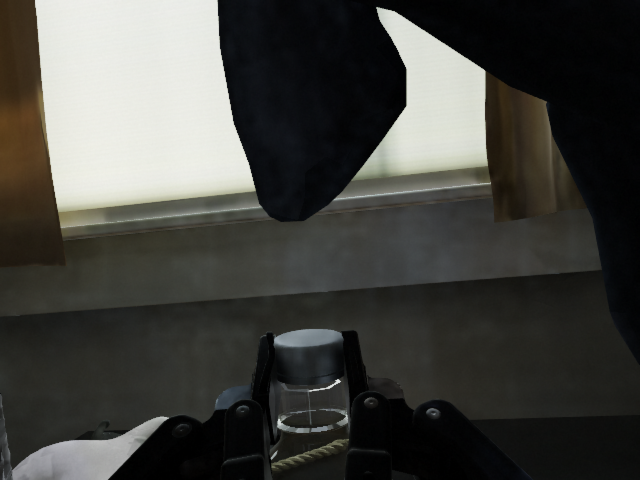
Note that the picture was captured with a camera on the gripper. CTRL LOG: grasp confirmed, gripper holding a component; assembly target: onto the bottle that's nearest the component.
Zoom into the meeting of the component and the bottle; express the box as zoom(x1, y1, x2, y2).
zoom(230, 300, 350, 420)
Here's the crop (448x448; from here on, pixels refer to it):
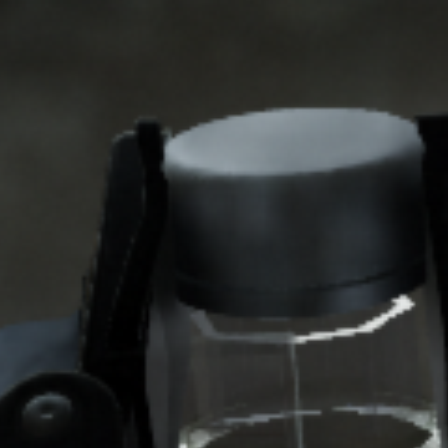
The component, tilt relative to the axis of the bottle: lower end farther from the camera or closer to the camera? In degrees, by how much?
4° farther
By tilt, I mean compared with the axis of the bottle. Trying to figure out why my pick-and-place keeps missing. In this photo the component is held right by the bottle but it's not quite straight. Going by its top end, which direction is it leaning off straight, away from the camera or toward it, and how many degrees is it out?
Toward the camera, 4°
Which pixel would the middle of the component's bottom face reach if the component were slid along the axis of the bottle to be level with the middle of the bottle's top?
[303, 300]
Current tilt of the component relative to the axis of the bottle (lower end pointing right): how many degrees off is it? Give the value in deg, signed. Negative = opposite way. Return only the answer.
-1
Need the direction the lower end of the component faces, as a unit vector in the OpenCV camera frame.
[0.06, 1.00, 0.07]
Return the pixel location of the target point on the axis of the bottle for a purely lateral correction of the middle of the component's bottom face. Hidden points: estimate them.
[298, 279]
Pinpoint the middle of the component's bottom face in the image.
[301, 270]
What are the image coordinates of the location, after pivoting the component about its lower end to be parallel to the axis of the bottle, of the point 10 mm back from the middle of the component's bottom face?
[293, 175]
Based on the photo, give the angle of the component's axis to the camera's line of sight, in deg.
71
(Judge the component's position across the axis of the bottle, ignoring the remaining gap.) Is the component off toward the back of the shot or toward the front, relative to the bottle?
Toward the back
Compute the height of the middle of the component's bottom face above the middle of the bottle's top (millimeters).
3.1
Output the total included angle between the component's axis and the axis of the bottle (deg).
5
